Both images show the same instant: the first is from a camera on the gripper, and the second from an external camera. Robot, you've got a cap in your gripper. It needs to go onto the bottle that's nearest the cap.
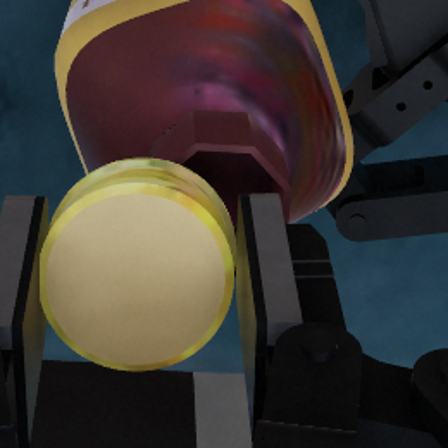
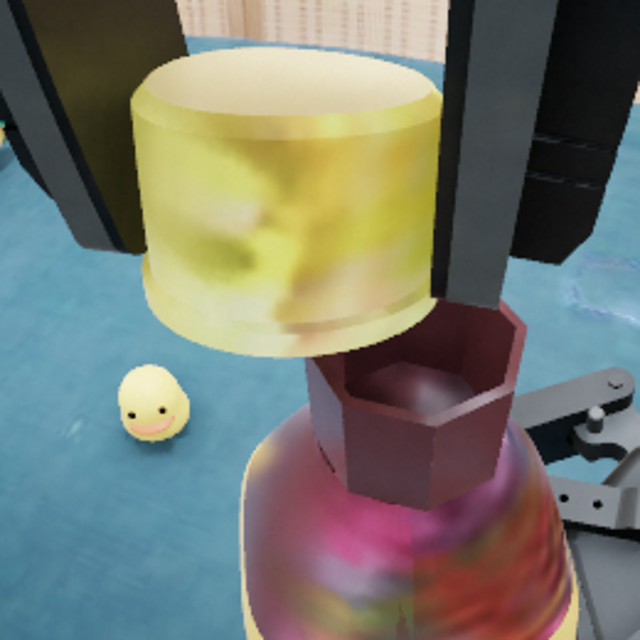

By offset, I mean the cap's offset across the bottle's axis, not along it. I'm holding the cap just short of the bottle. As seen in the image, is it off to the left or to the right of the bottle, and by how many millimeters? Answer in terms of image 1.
To the left, 14.3 mm
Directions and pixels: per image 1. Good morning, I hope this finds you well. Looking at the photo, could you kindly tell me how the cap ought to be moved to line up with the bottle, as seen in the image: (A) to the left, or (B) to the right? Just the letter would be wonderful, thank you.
B
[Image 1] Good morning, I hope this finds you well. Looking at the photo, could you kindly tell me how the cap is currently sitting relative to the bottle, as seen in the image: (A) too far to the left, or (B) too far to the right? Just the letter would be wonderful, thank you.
A
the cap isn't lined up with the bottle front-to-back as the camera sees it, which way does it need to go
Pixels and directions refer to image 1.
forward, toward the camera
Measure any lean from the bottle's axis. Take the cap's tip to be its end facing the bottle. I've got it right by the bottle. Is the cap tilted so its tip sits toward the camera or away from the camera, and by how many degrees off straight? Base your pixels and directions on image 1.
Tip away from the camera, 12°
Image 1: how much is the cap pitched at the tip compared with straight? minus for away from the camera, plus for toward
-12°
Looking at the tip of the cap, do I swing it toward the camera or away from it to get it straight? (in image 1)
Toward
